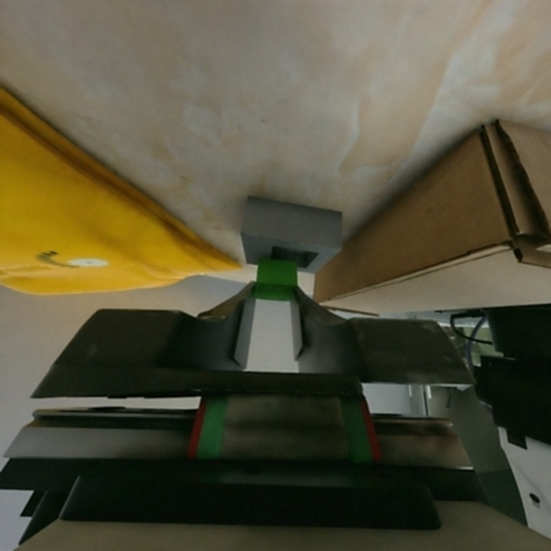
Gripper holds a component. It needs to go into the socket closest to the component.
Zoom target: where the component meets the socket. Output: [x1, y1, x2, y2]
[220, 210, 360, 350]
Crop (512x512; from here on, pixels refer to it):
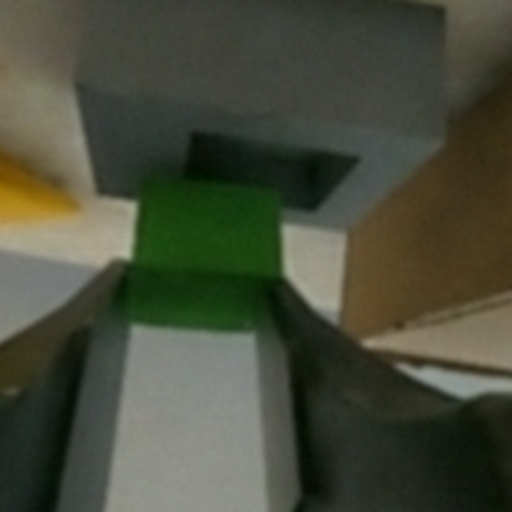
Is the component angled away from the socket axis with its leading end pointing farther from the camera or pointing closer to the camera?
farther
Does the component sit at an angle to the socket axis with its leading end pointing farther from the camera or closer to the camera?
farther
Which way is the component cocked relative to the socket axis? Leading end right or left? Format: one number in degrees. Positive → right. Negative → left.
-5
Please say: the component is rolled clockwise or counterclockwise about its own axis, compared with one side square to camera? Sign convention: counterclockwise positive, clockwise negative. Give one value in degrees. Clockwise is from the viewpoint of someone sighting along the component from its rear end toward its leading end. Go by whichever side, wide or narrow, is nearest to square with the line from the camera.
-8
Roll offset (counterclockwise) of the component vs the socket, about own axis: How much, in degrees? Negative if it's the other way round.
-2
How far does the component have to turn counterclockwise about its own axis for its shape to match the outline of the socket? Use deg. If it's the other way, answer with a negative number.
2
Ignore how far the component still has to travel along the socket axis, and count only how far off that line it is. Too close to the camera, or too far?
Too far.
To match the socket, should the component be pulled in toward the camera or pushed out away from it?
Pulled in
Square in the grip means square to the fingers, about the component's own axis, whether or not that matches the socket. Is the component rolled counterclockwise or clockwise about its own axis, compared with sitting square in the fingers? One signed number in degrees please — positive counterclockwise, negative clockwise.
-9
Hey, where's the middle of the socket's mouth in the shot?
(261,177)
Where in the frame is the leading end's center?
(200,220)
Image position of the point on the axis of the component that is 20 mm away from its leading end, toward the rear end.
(198,294)
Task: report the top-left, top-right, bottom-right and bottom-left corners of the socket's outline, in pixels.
(190,130), (363,157), (314,213), (179,193)
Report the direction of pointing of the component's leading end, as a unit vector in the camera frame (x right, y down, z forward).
[0.02, -0.86, 0.52]
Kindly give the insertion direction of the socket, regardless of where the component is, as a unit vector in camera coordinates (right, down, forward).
[0.12, -0.95, 0.29]
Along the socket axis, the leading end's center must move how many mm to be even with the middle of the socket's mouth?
5.9 mm
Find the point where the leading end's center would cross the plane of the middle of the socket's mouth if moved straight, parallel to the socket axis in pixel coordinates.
(203,197)
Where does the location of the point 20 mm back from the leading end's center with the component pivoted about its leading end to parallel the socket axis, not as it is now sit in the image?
(190,300)
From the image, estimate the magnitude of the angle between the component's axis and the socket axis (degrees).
15°
